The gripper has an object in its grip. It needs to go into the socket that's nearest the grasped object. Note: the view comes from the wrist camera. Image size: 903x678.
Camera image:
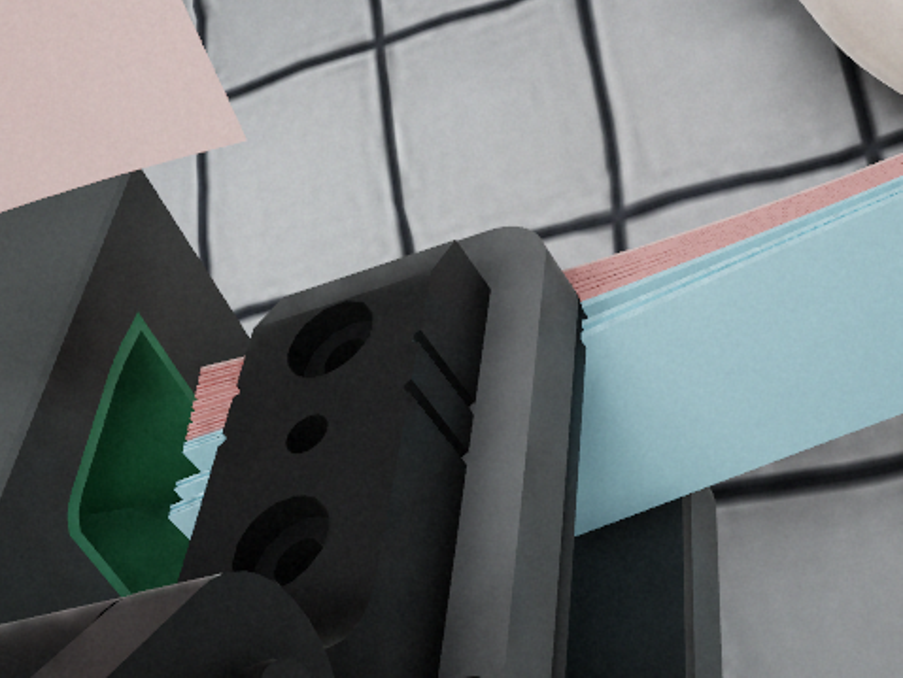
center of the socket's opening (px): (173, 505)
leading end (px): (239, 503)
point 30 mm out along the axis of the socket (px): (496, 454)
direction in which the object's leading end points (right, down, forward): [-0.84, 0.35, 0.41]
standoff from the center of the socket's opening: 7.9 mm
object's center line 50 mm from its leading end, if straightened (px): (861, 406)
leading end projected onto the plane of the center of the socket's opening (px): (159, 515)
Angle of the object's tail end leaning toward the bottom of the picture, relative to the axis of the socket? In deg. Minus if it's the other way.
-8
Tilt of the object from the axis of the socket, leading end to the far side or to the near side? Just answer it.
far side
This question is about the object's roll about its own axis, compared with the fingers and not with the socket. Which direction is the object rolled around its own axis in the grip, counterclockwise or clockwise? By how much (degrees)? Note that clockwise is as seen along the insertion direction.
0 deg
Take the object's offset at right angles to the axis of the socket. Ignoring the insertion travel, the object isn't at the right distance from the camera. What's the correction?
Move it farther from the camera.
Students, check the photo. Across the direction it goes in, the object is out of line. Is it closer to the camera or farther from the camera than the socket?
Closer
